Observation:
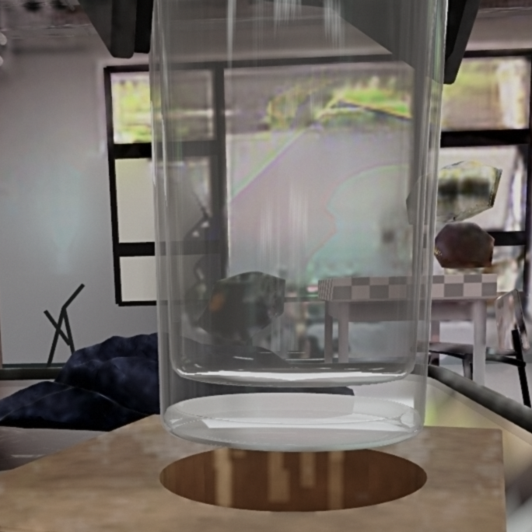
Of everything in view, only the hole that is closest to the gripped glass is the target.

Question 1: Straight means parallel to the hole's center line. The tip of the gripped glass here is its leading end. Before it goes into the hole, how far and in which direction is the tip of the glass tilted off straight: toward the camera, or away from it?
2° toward the camera
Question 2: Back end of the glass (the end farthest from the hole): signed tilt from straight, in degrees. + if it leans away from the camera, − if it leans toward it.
2°
